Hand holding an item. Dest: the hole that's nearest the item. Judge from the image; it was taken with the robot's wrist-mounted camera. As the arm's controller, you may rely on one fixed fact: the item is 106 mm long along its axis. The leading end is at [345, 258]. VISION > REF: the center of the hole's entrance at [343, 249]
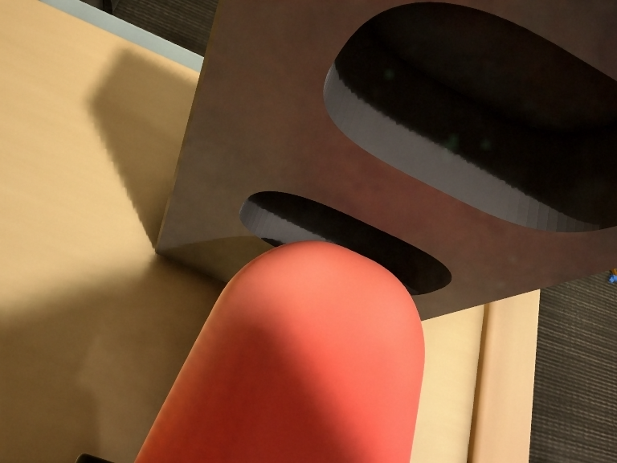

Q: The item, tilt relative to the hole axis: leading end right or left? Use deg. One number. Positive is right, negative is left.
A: 1
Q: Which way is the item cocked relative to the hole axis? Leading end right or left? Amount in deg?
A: right, 1°
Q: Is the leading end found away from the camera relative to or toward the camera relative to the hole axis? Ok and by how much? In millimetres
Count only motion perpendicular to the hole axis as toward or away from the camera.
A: toward, 3 mm
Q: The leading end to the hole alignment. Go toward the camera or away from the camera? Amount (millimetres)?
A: away, 3 mm
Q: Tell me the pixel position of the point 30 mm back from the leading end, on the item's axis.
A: [287, 437]
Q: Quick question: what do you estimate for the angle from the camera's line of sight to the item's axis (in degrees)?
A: 68°
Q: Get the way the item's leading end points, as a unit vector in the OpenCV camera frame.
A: [0.31, -0.86, 0.40]
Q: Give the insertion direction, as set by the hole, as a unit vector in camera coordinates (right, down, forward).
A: [0.30, -0.86, 0.41]
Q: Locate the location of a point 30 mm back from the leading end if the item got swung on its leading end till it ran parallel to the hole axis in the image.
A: [290, 438]
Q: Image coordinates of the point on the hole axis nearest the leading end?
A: [338, 263]
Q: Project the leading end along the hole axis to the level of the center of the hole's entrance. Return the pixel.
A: [349, 243]
